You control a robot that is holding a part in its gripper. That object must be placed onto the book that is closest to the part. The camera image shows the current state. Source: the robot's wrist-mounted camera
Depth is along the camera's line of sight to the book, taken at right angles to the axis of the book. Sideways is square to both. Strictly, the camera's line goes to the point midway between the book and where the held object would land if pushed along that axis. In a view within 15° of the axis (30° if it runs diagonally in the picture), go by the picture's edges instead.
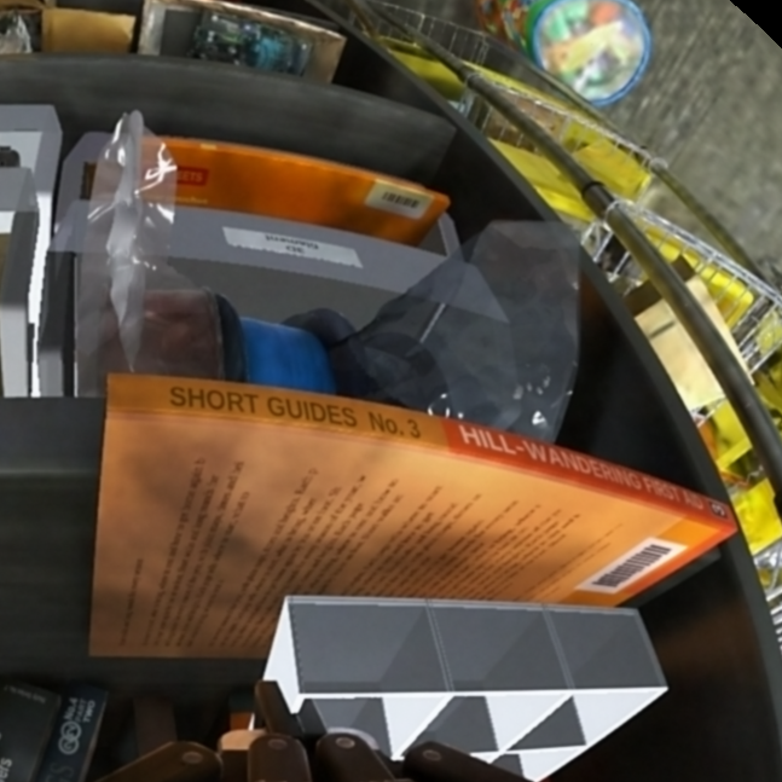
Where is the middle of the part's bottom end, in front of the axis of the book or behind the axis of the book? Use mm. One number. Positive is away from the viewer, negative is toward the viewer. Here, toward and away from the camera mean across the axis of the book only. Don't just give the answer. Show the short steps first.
Leading end at (432, 676), book at (416, 590)
Gap along the axis ≈ 27.8 mm
Pushed straight on, it lands at (418, 600)
Its miss has a component of 10.3 px away from the viewer
Scale that way ≈ 1.1 px/mm
Offset = 10.3 / 1.1 = 9.4 mm
So: 9.4
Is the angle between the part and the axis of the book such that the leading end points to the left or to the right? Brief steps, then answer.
Leading end at (432, 676)
20 mm back along its center line: (443, 732)
If it were straight, that would be at (441, 735)
The difference has a component of 2.5 px to the right
At about 3.01 px/mm, that's 2.5 / 3.01 = 0.8 mm
Its back end leans asin(0.8 / 20) = 2° that way, so its leading end points to the left
So: Left
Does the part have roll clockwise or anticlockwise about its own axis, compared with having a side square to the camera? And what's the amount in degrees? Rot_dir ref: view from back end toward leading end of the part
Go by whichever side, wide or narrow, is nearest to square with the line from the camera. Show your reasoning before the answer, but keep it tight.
Across its leading end, its midline runs from (262, 678) to (568, 675)
Square to the camera, that would run from (271, 712) to (593, 637)
So it's rolled about 27° clockwise
So: Clockwise, 27 degrees
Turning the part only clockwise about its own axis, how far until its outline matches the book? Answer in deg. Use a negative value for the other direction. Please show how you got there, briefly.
Across its leading end, its midline runs from (262, 678) to (568, 675)
Matched to the book, that would run from (268, 664) to (555, 686)
So it's rolled about 9° anticlockwise
So: 9
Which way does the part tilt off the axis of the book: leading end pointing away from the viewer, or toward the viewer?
Away
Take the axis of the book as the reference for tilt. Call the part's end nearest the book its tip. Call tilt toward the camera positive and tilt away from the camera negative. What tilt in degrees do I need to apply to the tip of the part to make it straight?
+11°
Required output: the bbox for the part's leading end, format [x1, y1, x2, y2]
[247, 594, 636, 732]
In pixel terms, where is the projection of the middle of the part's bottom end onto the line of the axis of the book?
(432, 669)
